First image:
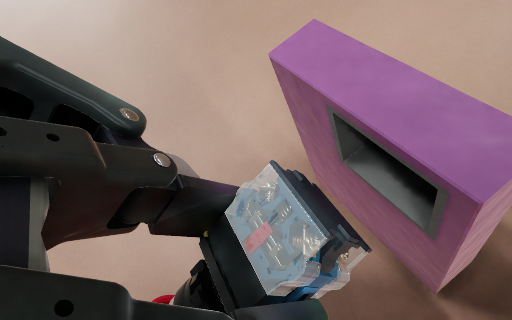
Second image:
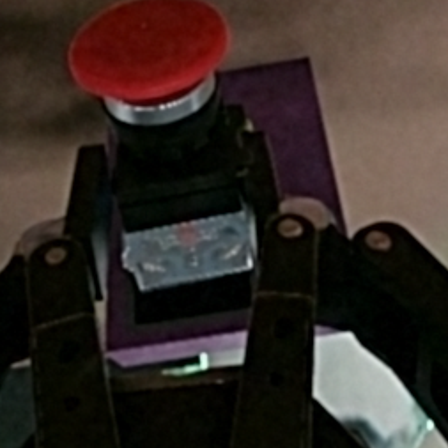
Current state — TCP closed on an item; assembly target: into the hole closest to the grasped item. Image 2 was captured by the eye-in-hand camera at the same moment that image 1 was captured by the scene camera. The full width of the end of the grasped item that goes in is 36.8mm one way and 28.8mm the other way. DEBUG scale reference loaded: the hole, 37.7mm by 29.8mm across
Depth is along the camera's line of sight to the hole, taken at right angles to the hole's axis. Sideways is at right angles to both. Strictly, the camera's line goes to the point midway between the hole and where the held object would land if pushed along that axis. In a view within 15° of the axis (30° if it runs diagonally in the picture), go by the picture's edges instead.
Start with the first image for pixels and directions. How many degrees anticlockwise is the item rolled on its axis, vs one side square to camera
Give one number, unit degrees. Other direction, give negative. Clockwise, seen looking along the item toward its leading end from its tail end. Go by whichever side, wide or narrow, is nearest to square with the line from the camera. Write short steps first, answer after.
Across its leading end, its midline runs from [298, 170] to [356, 240]
Square to the camera, that would run from [288, 167] to [362, 239]
So it's rolled about 30° anticlockwise
Answer: +30
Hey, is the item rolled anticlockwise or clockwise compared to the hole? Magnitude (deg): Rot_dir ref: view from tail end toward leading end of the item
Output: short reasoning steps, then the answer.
Across its leading end, its midline runs from [298, 170] to [356, 240]
Matched to the hole, that would run from [296, 169] to [358, 241]
So it's rolled about 5° anticlockwise
Answer: 5° anticlockwise
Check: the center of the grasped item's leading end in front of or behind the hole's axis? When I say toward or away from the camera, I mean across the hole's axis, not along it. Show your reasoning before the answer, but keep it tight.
The first image: leading end at [324, 201], hole at [380, 172]
The second image: leading end at [193, 244], hole at [190, 267]
Let g be the gap along the axis, d the offset away from the first image's camera, and s the offset downward in the first image
s ≈ -3.9 mm
In the first image it looks 18.7 mm out along the axis: 0.94 g + 0.34 d + 0.01 s = 18.7
In the second image it looks 4.4 mm across the axis (right is positive): 0.79 d - 0.62 s = 4.4
Solving: g = 19.0 mm, d = 2.5 mm
Answer: Behind
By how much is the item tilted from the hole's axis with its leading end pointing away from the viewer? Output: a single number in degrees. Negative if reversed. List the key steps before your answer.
If it were straight, the item would be seen about 81° from end-on
It's seen about 100° from end-on
Its tail end leans 100 - 81 = 19° away from the viewer, so its leading end points toward the viewer
Answer: -19
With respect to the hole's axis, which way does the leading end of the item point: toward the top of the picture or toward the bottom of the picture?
Up
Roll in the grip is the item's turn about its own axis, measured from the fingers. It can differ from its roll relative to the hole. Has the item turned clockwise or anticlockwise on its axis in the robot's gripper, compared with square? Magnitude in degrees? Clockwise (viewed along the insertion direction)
3° anticlockwise
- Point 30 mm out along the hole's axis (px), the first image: [306, 233]
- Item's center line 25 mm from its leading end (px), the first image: [272, 253]
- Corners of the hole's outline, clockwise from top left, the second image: [133, 232], [242, 214], [253, 307], [134, 325]
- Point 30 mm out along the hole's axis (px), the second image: [170, 236]
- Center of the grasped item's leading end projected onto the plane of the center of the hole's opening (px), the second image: [204, 263]
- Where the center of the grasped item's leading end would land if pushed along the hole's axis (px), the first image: [369, 164]
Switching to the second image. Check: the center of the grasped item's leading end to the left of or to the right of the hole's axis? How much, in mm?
4.4 mm right
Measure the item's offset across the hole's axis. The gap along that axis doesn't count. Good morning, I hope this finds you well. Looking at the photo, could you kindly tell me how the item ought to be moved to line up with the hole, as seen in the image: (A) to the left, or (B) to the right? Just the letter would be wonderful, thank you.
A
